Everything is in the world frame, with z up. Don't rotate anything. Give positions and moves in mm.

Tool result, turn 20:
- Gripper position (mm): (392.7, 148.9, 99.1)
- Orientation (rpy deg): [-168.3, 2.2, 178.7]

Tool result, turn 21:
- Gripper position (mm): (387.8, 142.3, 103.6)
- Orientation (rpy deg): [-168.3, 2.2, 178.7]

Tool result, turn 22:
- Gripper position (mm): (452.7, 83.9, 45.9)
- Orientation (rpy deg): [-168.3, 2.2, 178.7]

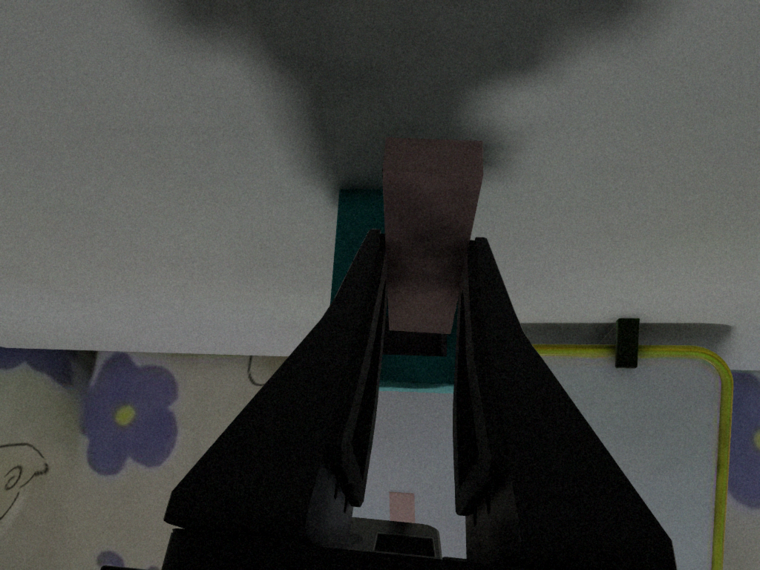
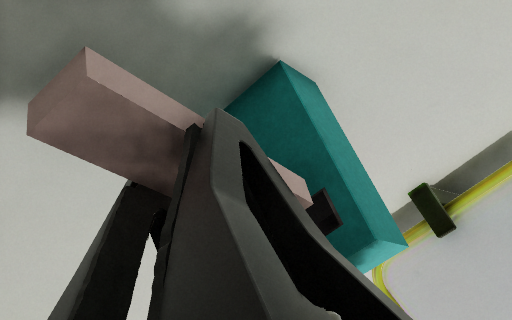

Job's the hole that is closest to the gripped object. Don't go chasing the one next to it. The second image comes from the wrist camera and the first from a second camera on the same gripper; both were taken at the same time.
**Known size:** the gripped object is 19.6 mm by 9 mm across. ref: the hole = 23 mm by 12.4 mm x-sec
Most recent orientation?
[-168.3, 2.2, 178.7]
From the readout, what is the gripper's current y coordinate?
83.9
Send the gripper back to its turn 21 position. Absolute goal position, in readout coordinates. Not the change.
(387.8, 142.3, 103.6)
